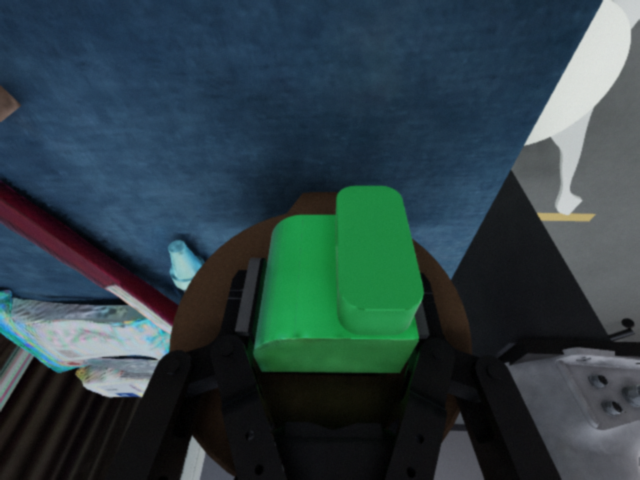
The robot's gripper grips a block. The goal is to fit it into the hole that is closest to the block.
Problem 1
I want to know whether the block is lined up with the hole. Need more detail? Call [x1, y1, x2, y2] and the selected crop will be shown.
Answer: [160, 160, 480, 480]
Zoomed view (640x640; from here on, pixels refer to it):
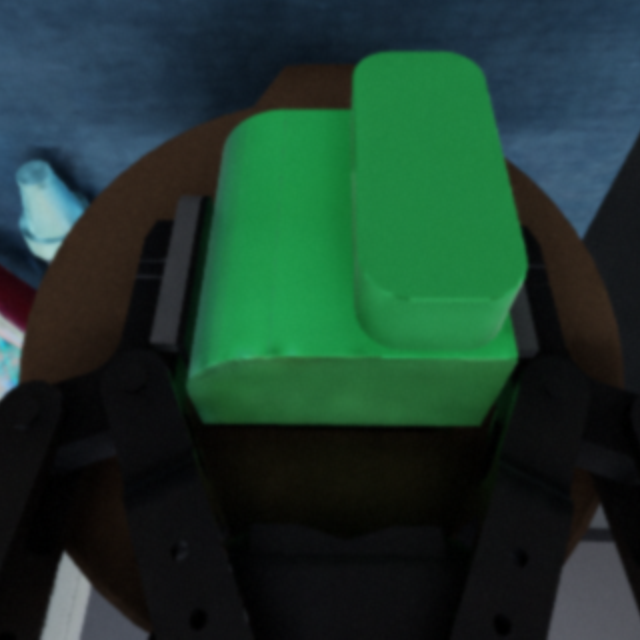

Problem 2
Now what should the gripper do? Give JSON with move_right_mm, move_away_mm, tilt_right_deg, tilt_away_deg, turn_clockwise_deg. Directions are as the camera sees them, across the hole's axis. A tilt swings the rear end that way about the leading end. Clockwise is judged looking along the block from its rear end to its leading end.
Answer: {"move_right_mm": -5.4, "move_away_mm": 0.2, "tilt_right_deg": 0, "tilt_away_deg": -1, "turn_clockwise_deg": 1}

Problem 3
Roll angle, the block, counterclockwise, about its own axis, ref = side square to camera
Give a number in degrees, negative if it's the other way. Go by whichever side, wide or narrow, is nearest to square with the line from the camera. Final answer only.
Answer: +1
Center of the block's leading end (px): [340, 298]
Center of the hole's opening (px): [318, 302]
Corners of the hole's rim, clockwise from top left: [215, 202], [430, 204], [454, 433], [176, 426]
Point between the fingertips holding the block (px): [341, 224]
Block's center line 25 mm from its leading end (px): [341, 245]
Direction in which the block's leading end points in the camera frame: [0.02, 0.65, 0.76]
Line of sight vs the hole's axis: 27°
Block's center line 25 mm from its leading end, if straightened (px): [340, 247]
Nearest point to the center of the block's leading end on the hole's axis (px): [318, 298]
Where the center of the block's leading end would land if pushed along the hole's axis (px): [339, 302]
